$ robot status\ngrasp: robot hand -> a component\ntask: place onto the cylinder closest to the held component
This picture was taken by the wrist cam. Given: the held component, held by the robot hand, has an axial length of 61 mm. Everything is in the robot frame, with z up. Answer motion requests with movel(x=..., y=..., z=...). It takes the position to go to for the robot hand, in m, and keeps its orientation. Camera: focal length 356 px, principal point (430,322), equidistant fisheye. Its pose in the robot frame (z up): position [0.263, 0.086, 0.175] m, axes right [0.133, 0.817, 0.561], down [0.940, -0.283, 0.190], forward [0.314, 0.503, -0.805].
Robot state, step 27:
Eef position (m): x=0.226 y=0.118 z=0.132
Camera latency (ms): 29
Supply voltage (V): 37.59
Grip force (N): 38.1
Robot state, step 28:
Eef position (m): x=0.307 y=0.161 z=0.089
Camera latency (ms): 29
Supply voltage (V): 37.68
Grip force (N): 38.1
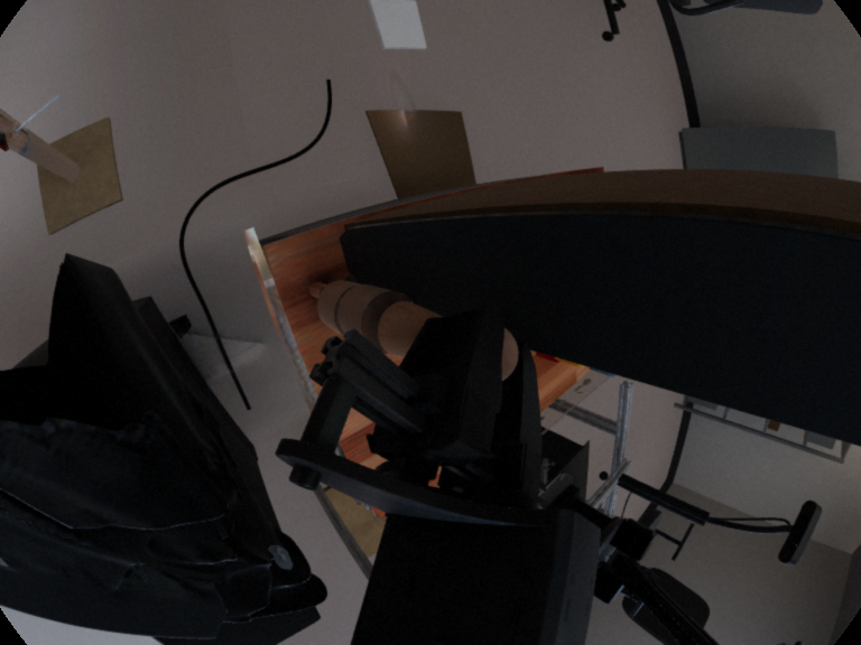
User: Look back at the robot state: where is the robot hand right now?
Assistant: x=0.307 y=0.161 z=0.089
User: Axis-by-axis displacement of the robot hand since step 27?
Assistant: x=0.081 y=0.043 z=-0.043
